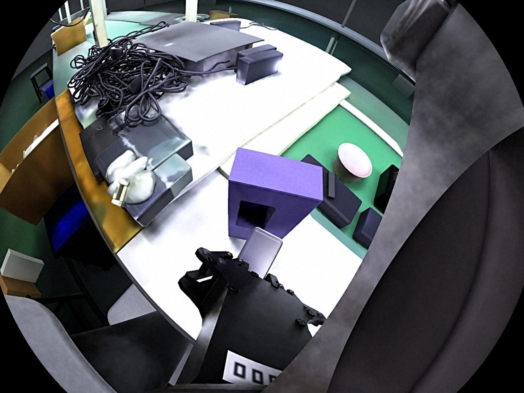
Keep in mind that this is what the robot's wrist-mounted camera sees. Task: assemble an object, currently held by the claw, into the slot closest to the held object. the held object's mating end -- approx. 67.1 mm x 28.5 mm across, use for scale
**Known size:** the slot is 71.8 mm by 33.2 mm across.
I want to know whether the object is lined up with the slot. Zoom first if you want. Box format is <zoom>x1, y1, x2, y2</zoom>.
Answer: <zoom>200, 180, 320, 300</zoom>
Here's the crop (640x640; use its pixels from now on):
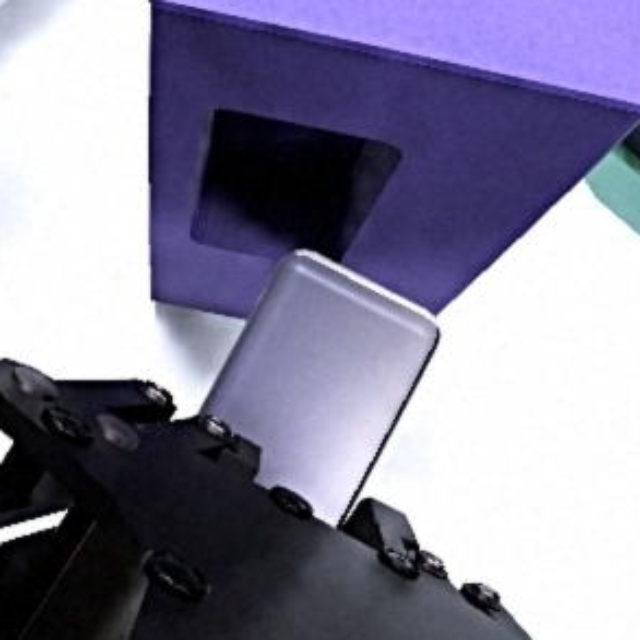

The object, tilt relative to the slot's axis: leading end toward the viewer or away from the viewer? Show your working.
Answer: If it were straight, the object would be seen about 73° from end-on
It's seen about 87° from end-on
Its rear end leans 87 - 73 = 14° away from the viewer, so its leading end points toward the viewer
Final answer: toward

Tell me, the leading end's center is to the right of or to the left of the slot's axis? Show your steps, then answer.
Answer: Leading end at (355, 285), slot at (280, 202)
Gap along the axis ≈ 13.5 mm
Pushed straight in, it lands at (365, 218)
Its miss has a component of 86.3 px to the right
Scale that way ≈ 5.26 px/mm
Offset = 86.3 / 5.26 = 16.4 mm
Final answer: right

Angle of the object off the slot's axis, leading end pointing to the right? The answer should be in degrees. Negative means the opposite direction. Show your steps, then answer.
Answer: Leading end at (355, 285)
30 mm back along its center line: (280, 427)
If it were straight, that would be at (331, 443)
The difference has a component of 52.3 px to the left
At about 5.55 px/mm, that's 52.3 / 5.55 = 9.4 mm
Its rear end leans asin(9.4 / 30) = 18° that way, so its leading end points to the right
Final answer: 18

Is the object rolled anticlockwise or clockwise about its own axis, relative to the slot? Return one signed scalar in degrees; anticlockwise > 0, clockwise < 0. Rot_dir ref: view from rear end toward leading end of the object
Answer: 1

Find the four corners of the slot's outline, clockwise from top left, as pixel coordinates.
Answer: (204, 104), (408, 146), (334, 271), (188, 242)

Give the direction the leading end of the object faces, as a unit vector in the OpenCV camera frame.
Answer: [0.46, -0.86, 0.22]
